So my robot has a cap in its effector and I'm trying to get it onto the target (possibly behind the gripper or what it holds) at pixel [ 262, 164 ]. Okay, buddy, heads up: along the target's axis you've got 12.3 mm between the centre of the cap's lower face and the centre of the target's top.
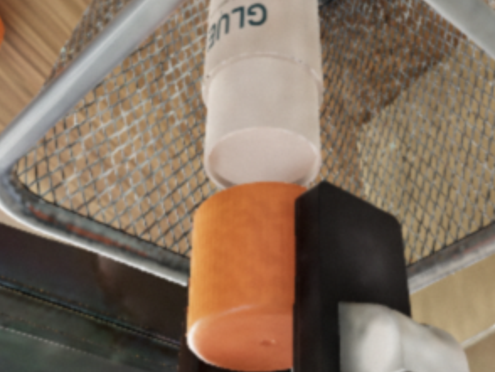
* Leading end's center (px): (266, 222)
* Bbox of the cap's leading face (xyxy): [193, 180, 337, 257]
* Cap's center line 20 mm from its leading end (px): (267, 319)
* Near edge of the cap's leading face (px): (266, 180)
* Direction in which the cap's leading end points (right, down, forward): [-0.09, -0.74, 0.66]
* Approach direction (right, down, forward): [-0.08, -0.74, 0.67]
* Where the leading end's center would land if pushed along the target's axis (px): (266, 171)
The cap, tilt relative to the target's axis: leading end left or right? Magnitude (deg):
Left, 1°
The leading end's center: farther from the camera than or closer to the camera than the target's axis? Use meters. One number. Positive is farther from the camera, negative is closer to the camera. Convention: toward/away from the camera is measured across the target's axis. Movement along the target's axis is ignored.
0.002
